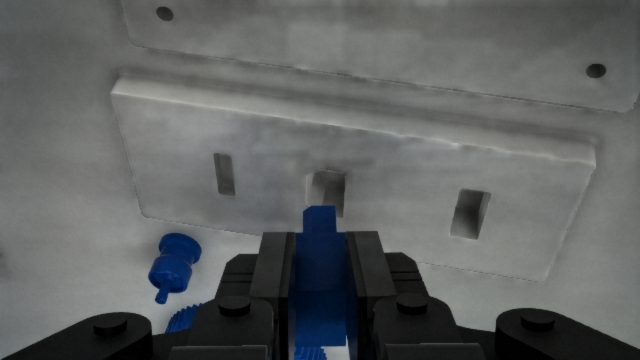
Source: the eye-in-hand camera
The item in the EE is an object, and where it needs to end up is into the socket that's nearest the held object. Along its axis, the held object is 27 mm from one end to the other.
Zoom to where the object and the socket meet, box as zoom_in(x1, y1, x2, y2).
zoom_in(190, 100, 450, 360)
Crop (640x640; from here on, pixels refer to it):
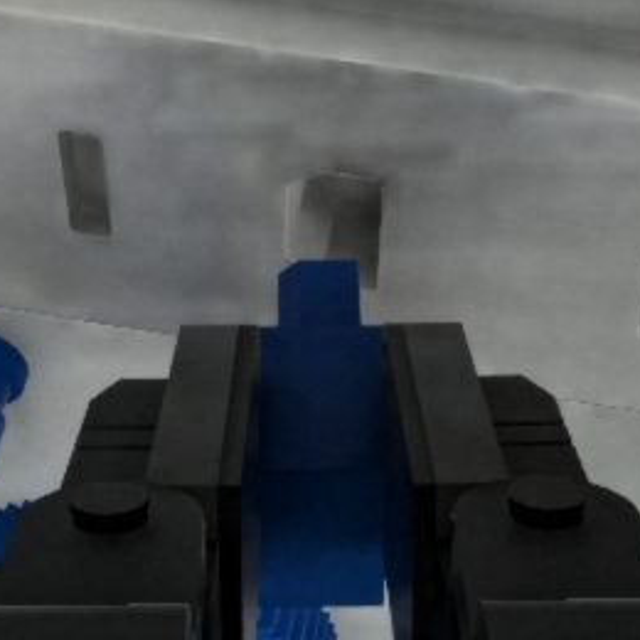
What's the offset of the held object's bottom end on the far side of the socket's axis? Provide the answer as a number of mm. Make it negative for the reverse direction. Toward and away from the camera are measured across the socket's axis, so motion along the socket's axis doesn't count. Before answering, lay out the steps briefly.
Leading end at [317, 317], socket at [333, 230]
Gap along the axis ≈ 14.4 mm
Pushed straight in, it lands at [342, 209]
Its miss has a component of 22.6 px toward the camera
Scale that way ≈ 6.04 px/mm
Offset = 22.6 / 6.04 = 3.7 mm
Answer: -3.7
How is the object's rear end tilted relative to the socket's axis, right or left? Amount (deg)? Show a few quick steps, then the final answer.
Leading end at [317, 317]
20 mm back along its center line: [320, 480]
If it were straight, that would be at [276, 487]
The difference has a component of 41.5 px right
At about 10.87 px/mm, that's 41.5 / 10.87 = 3.8 mm
Its rear end leans asin(3.8 / 20) = 11° that way, so its leading end points left
Answer: right, 11°
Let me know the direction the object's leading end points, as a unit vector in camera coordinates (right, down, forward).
[-0.02, -0.70, 0.72]
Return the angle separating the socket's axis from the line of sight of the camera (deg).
51°
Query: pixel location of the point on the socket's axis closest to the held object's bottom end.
[307, 337]
